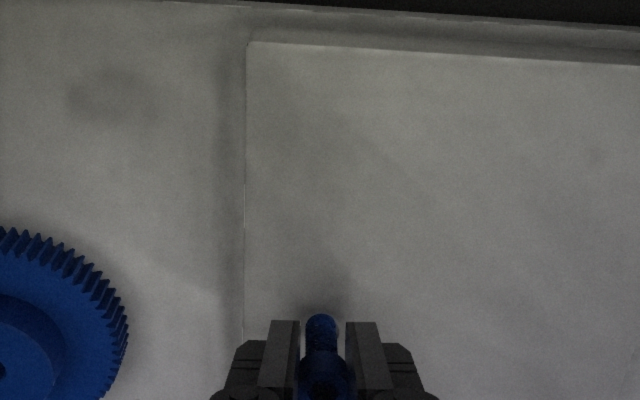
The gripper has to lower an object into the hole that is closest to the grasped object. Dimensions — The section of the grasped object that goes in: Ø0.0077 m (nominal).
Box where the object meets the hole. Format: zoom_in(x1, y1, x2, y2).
zoom_in(240, 220, 420, 400)
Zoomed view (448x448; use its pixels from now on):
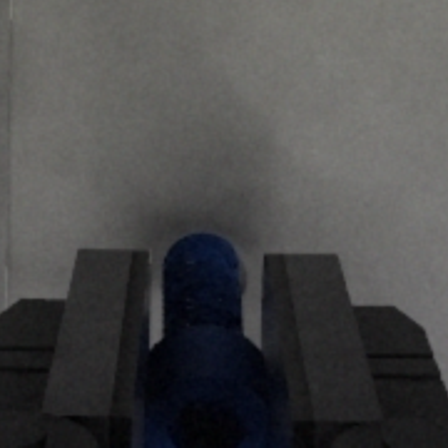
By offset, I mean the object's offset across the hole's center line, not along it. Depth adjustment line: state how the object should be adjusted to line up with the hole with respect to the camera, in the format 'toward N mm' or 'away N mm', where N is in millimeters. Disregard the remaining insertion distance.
away 3.2 mm
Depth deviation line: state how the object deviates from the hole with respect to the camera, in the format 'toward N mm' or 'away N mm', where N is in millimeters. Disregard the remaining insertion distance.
toward 3.2 mm
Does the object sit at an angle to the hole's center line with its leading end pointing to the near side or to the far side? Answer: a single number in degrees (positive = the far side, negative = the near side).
5
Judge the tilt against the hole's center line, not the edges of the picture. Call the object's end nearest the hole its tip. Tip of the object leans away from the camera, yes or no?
Yes
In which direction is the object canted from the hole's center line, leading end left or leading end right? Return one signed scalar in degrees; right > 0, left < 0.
-1
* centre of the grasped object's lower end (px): (200, 263)
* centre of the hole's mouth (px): (202, 280)
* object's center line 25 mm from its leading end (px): (206, 421)
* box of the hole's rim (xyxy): [159, 246, 245, 314]
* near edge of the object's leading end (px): (200, 230)
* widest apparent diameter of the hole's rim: 86 px
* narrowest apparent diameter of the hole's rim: 68 px
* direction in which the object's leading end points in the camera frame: [-0.02, -0.39, 0.92]
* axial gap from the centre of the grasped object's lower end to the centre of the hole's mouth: 1.1 mm
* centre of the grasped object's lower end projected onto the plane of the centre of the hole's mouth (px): (200, 256)
